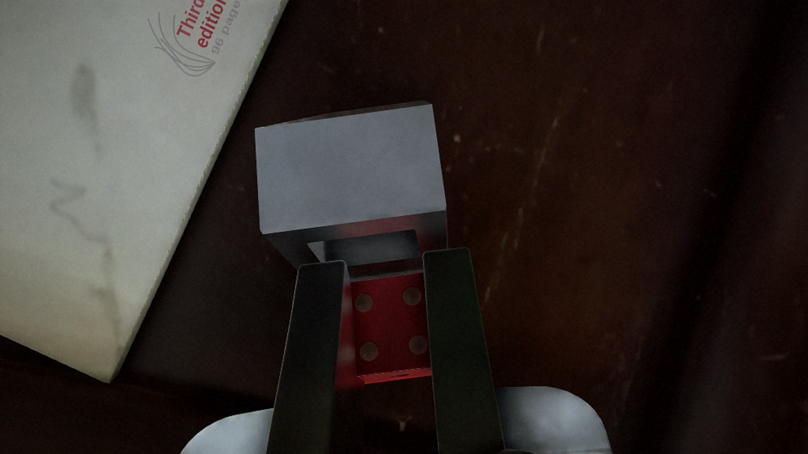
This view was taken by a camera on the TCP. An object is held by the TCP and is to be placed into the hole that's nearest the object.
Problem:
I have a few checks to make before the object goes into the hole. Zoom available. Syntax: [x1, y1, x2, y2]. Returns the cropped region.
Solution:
[250, 170, 510, 430]
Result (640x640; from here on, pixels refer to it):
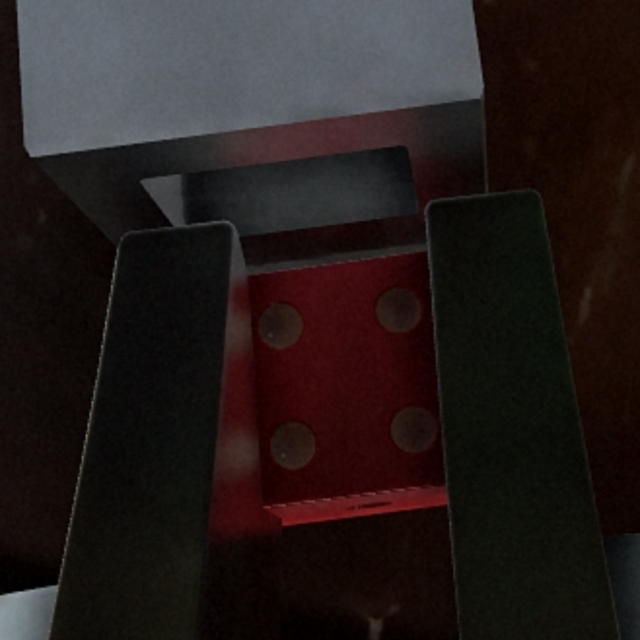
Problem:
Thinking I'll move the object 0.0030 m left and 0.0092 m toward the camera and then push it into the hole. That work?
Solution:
Yes. It's already straight, so go ahead.
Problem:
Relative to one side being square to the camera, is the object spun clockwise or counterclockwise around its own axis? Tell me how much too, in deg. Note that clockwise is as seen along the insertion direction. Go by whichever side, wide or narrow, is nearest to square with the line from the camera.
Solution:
4.4° counterclockwise
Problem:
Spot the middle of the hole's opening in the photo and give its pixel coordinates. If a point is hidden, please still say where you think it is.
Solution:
(288, 197)
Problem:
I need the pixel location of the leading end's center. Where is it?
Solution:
(344, 285)
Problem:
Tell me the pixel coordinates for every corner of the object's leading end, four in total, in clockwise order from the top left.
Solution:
(217, 277), (447, 245), (456, 292), (253, 320)
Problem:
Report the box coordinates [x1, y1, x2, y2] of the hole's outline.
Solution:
[137, 144, 420, 243]
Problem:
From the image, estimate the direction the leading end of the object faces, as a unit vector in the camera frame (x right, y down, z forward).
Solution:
[-0.12, -0.95, 0.30]
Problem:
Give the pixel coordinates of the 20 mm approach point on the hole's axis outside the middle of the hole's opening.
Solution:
(321, 519)
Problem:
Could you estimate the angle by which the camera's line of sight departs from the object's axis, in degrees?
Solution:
77.6
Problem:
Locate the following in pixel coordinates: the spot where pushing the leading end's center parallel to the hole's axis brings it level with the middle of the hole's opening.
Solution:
(338, 229)
